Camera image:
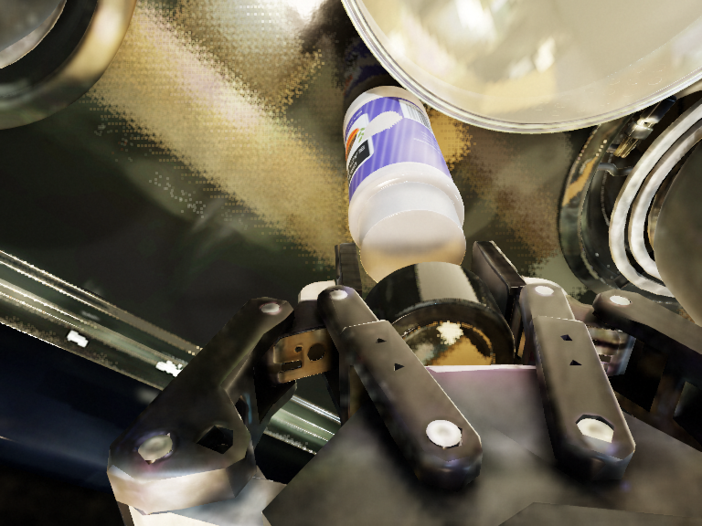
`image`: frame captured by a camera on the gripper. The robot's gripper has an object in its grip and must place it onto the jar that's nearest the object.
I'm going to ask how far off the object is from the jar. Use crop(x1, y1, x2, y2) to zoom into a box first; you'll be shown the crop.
crop(250, 130, 560, 440)
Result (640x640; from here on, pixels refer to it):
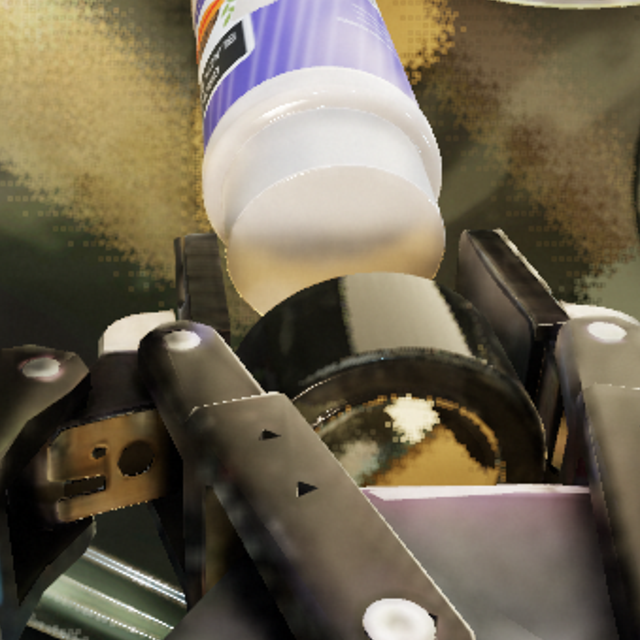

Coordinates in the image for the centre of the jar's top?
(335, 255)

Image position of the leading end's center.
(363, 391)

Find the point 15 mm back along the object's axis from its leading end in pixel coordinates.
(382, 455)

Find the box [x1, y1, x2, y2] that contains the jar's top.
[226, 166, 445, 332]

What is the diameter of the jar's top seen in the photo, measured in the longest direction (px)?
221

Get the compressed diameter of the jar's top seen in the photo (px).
164

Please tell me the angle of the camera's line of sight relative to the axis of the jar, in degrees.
42

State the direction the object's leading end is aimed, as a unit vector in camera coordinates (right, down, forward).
[-0.04, -0.50, 0.86]

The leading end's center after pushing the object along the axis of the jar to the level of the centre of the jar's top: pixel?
(341, 282)

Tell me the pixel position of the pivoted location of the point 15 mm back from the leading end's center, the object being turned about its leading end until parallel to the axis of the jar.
(380, 469)

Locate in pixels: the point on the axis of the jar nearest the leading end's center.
(358, 364)

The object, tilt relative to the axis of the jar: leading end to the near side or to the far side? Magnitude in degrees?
11 degrees to the far side

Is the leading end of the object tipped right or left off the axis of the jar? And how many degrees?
3 degrees left

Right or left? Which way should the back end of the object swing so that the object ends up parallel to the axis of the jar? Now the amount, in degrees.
3 degrees left

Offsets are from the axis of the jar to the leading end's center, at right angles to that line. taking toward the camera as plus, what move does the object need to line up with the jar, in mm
+6.5 mm

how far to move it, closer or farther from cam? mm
closer, 6.5 mm

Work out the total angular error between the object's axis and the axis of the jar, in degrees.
12
